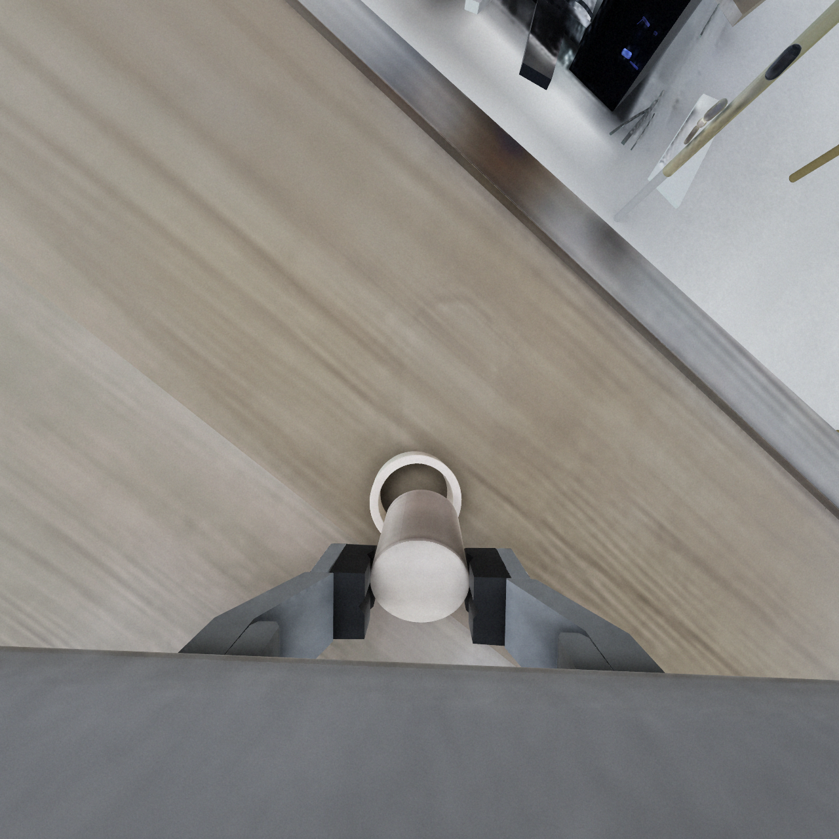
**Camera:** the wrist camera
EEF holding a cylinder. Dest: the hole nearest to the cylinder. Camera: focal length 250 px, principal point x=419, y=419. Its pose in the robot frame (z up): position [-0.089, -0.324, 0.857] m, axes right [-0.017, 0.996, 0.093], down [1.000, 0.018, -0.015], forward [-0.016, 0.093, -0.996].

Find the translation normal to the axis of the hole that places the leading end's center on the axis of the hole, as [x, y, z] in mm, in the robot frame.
[-5.5, -1.6, 0.0]

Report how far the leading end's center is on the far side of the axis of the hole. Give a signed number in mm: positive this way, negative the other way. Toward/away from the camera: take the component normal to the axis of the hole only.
6

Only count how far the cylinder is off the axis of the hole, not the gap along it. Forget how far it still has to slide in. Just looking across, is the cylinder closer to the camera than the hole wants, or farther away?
farther away
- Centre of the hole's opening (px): x=416, y=501

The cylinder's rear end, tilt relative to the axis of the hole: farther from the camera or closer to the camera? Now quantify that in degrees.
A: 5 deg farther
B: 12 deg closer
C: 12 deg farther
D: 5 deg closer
C

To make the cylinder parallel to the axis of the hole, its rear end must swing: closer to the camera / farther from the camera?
Closer
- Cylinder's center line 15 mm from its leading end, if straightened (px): x=426, y=538
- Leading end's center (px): x=421, y=521

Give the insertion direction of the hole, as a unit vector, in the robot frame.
[0.00, 0.00, -1.00]

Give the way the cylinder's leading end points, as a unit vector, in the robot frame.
[-0.24, 0.12, -0.96]
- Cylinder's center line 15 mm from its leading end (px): x=420, y=548

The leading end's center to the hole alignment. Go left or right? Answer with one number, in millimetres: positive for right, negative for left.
0

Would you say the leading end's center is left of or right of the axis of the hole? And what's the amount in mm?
0 mm
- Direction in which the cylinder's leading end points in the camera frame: [0.03, -0.22, 0.97]
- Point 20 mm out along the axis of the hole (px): x=421, y=519

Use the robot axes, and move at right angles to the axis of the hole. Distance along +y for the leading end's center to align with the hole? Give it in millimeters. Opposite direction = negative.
-2
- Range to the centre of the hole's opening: 11.4 cm
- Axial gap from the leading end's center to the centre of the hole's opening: 8 mm

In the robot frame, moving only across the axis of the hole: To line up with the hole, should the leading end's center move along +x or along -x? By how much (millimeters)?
6 mm -x
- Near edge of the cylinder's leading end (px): x=412, y=489
